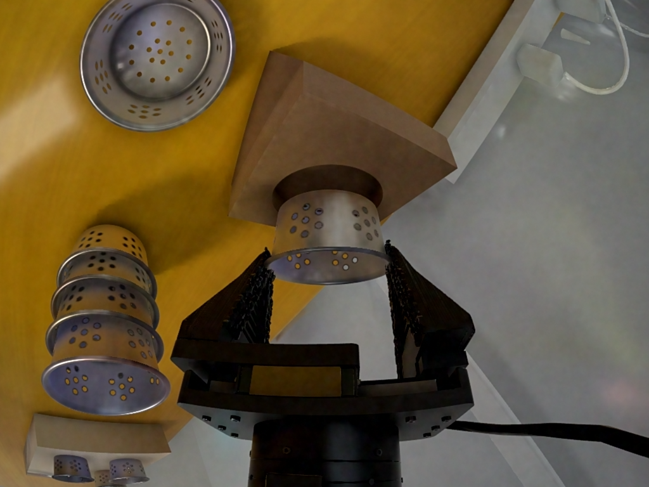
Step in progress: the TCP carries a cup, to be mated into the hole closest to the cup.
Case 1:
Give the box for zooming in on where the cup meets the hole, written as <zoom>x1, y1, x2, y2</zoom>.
<zoom>250, 150, 430, 330</zoom>
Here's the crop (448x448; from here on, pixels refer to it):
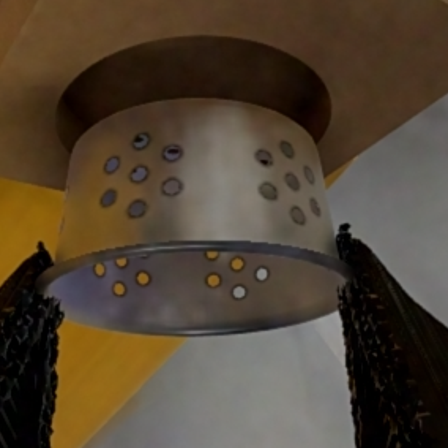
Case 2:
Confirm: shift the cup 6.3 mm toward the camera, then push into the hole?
No. Swing the cup's tail end 5° toward the camera, pivoting on its leading end. Then make that move, and guide it straight in.
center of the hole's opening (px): (194, 125)
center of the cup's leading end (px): (194, 156)
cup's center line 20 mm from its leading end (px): (196, 234)
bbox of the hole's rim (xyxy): [55, 35, 330, 190]
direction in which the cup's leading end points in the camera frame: [-0.02, -0.94, 0.35]
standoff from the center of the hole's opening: 5.1 mm
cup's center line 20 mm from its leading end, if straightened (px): (198, 231)
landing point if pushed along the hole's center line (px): (193, 139)
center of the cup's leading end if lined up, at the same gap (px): (195, 143)
